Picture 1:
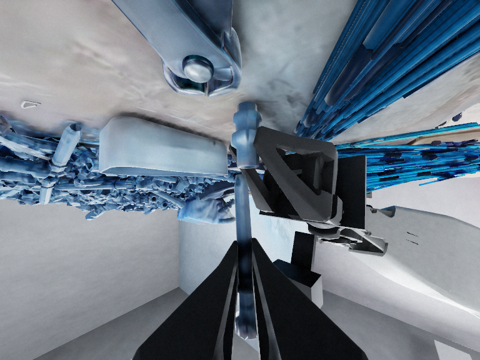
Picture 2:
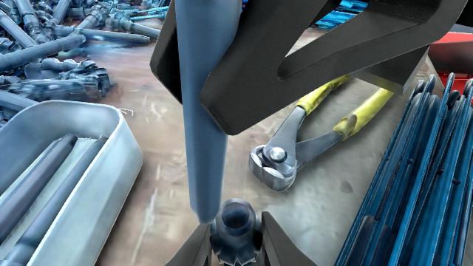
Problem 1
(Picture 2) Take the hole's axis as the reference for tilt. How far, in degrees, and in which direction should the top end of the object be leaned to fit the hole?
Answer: 6° to the left

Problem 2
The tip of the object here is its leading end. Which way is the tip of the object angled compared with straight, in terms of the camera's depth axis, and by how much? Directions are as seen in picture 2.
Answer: Toward the camera, 2°

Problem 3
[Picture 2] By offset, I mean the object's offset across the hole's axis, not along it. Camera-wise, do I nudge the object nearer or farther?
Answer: farther

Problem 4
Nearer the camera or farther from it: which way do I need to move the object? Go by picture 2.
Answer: Farther from it.

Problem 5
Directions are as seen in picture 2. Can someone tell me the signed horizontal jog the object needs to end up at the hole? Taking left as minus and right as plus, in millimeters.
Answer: +11 mm

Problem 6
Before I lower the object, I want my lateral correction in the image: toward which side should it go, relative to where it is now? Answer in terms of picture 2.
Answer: The right.
